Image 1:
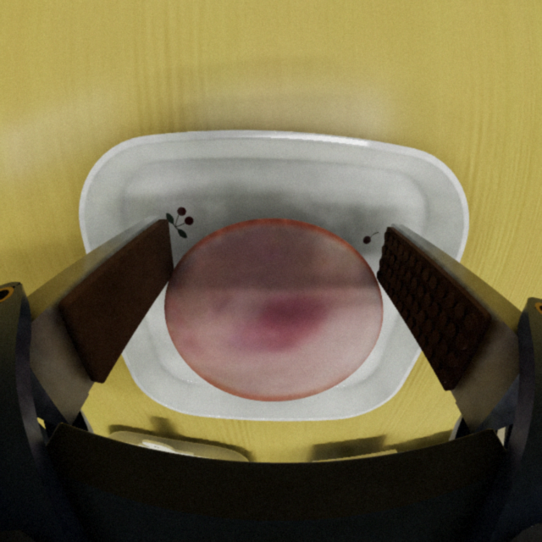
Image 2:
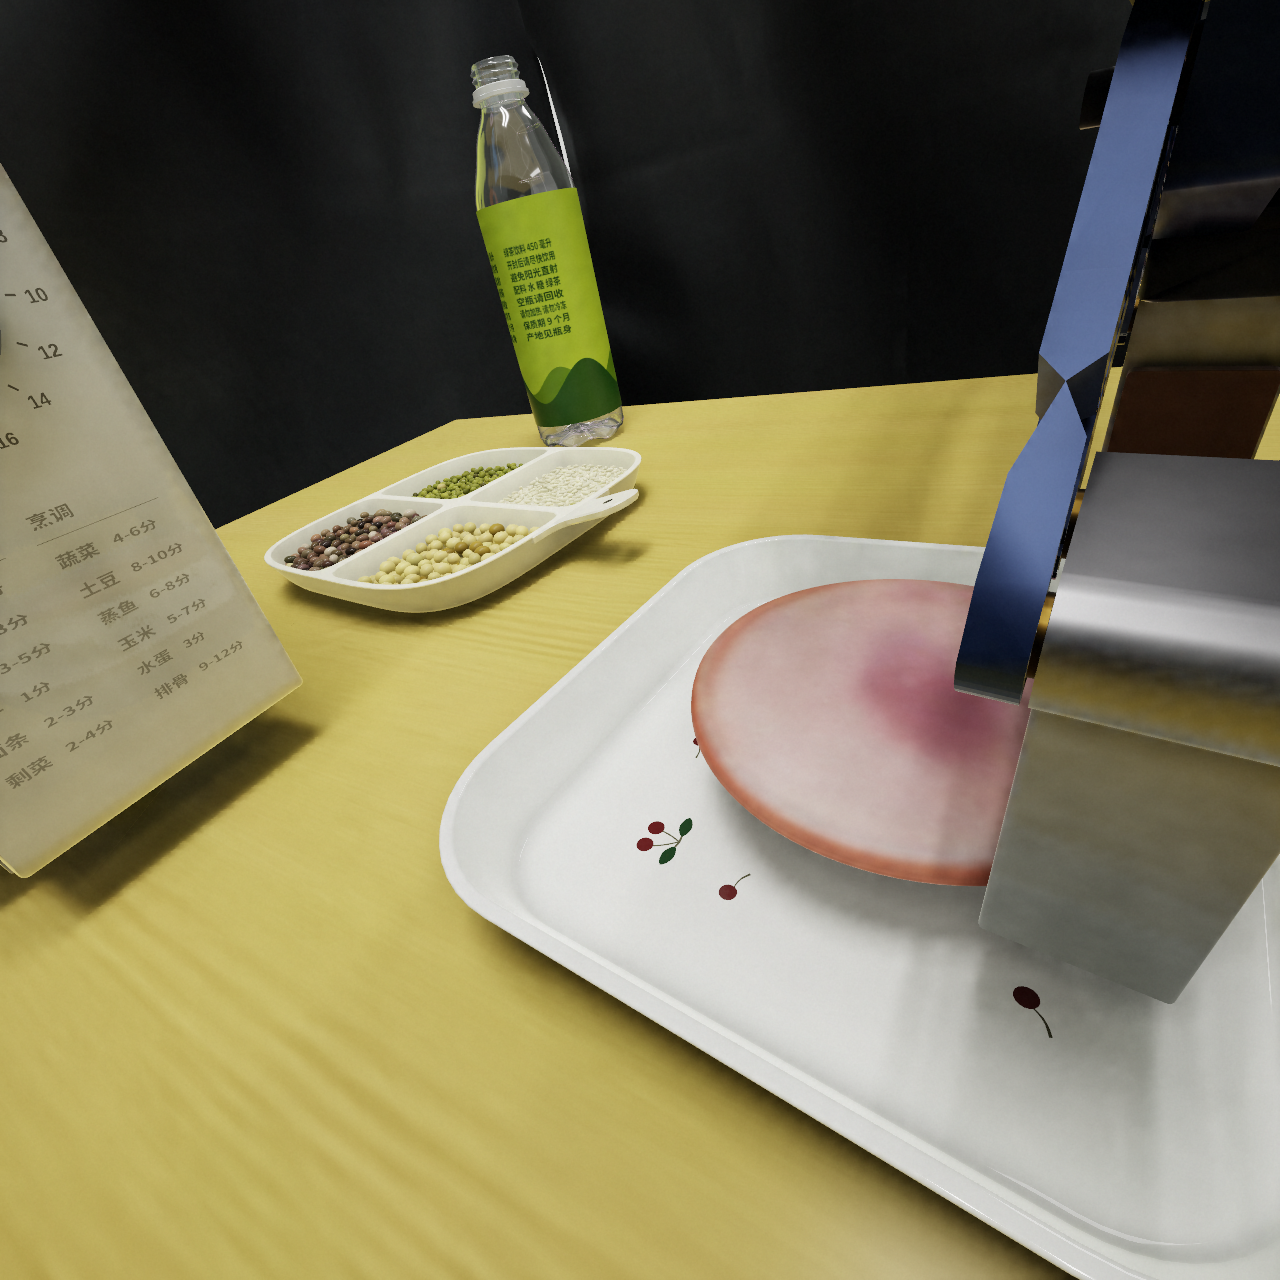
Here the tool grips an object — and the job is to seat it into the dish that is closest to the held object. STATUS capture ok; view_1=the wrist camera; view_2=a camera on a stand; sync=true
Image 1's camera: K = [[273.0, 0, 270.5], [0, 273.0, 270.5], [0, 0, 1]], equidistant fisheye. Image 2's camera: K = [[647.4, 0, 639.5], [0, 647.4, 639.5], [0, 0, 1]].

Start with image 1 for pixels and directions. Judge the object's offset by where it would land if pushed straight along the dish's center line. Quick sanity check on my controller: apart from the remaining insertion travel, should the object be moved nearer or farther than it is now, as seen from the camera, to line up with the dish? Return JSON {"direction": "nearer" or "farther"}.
{"direction": "farther"}
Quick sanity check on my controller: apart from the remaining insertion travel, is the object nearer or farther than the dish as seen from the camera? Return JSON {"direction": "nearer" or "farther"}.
{"direction": "nearer"}
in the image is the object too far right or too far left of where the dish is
too far right
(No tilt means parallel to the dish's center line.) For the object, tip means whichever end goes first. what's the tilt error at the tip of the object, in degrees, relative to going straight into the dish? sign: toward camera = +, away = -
-4.5°
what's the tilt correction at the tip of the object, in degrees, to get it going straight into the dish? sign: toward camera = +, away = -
+4.5°
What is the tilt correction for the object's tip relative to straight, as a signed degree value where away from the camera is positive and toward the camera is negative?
-4.5°
